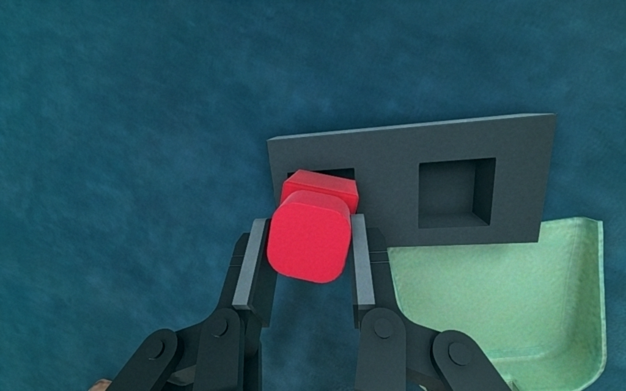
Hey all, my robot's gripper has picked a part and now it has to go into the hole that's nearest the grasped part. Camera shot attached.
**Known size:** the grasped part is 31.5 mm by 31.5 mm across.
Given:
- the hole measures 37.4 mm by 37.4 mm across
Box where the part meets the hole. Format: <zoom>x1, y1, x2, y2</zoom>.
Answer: <zoom>230, 140, 400, 310</zoom>
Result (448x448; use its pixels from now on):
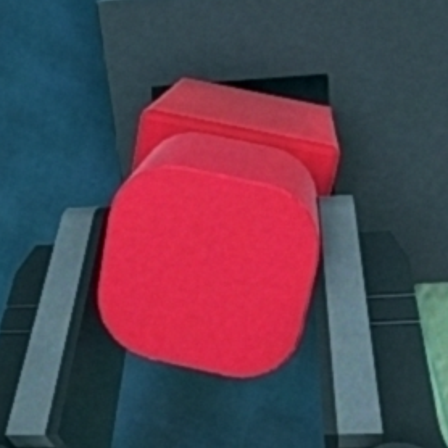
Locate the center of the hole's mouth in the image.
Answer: (245, 165)
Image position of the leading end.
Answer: (241, 164)
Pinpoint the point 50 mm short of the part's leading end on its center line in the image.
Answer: (212, 253)
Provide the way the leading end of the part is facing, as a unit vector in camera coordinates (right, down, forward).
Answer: [0.11, -0.23, 0.97]
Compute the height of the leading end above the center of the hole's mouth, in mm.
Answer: 4 mm
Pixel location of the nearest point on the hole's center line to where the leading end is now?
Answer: (244, 171)
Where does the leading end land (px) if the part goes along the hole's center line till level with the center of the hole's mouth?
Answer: (242, 158)
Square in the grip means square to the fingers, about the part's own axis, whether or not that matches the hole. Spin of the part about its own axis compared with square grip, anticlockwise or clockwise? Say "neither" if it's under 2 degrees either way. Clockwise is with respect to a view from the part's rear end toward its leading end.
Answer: clockwise
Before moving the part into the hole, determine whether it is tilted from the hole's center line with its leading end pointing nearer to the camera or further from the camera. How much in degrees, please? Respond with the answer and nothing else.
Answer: further, 4 degrees
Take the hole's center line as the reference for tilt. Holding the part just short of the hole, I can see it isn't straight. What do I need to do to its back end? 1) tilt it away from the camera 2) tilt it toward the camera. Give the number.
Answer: 1
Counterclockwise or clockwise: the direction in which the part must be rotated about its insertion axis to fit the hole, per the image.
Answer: counterclockwise
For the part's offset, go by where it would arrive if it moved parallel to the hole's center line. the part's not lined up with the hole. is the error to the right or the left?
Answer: to the left
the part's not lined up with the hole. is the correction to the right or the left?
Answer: to the right
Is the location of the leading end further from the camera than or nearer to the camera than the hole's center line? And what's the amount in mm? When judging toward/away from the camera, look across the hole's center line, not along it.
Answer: nearer, 1 mm
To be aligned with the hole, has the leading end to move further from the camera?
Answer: yes
